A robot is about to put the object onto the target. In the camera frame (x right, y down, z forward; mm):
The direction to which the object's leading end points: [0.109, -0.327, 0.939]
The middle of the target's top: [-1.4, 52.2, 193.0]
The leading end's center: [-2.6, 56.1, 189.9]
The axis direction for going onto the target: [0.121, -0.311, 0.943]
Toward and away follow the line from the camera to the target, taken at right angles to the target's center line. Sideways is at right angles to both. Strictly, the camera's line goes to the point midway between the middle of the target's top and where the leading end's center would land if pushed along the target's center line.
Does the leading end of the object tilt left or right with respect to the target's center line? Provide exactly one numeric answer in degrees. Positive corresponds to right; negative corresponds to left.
-0.9
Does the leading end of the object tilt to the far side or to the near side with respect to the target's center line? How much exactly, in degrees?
0.8 degrees to the near side
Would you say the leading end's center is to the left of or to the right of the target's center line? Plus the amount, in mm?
0 mm
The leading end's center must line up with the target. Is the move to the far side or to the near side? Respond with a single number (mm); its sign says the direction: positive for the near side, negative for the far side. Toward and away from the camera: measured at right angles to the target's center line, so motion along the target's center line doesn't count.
+3
